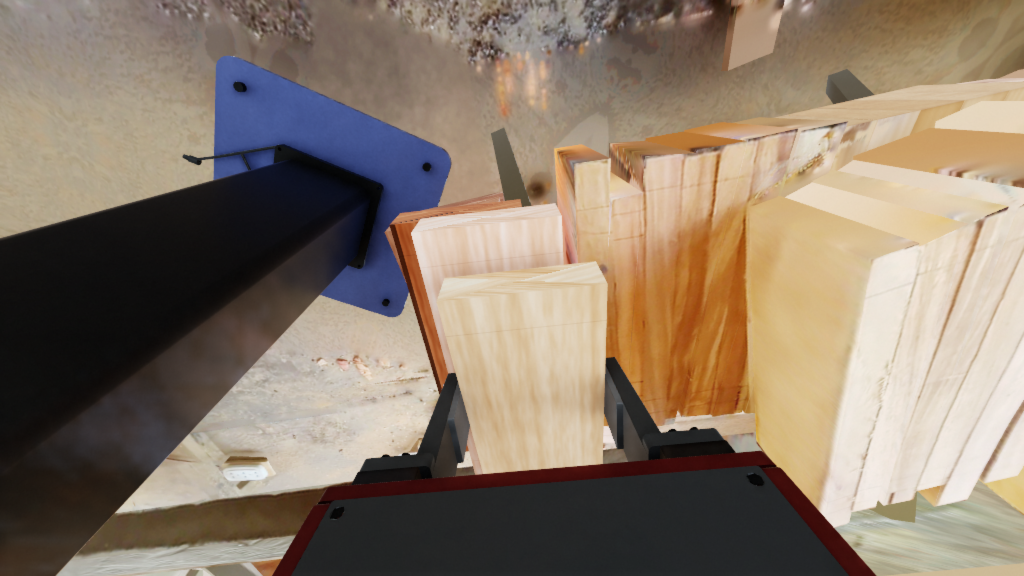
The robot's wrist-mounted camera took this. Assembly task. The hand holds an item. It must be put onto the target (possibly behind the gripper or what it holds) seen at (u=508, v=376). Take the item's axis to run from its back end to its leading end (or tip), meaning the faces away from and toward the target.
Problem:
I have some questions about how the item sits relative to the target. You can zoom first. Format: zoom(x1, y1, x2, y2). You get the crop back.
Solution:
zoom(280, 56, 800, 576)
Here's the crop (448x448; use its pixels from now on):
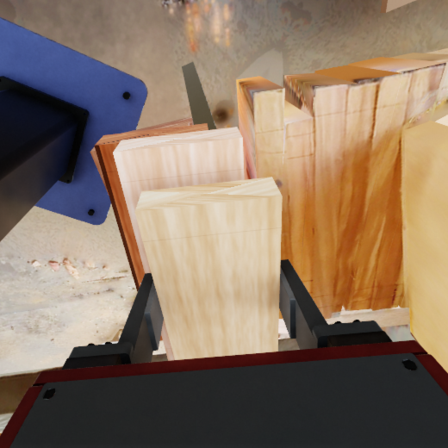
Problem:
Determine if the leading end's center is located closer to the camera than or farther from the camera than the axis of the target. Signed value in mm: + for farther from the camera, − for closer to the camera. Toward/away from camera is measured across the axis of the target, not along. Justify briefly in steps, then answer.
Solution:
Leading end at (220, 303), target at (197, 275)
Gap along the axis ≈ 9.2 mm
Pushed straight on, it lands at (219, 294)
Its miss has a component of 19.9 px farther from the camera
Scale that way ≈ 0.99 px/mm
Offset = 19.9 / 0.99 = 20.1 mm
Answer: 20.1
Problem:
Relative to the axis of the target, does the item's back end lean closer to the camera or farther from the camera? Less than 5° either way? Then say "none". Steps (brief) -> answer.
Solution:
If it were straight, the item would be seen about 49° from end-on
It's seen about 50° from end-on
Its back end leans 50 - 49 = 1° farther from the camera, so its leading end points closer to the camera
Answer: none
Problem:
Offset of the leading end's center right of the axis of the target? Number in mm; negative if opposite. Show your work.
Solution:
Leading end at (220, 303), target at (197, 275)
Gap along the axis ≈ 9.2 mm
Pushed straight on, it lands at (219, 294)
Its miss has a component of 21.0 px right
Scale that way ≈ 1.34 px/mm
Offset = 21.0 / 1.34 = 15.7 mm
Answer: 15.7
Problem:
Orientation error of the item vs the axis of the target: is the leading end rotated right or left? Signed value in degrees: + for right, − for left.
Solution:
1
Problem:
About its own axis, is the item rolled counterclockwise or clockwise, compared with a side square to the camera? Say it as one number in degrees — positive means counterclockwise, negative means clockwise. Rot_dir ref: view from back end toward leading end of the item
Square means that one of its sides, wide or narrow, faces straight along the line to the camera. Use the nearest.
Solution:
1
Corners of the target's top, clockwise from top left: (112, 152), (243, 137), (251, 354), (168, 362)
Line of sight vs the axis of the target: 43°
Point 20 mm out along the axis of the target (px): (197, 296)
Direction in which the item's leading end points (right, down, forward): [-0.01, -0.50, 0.87]
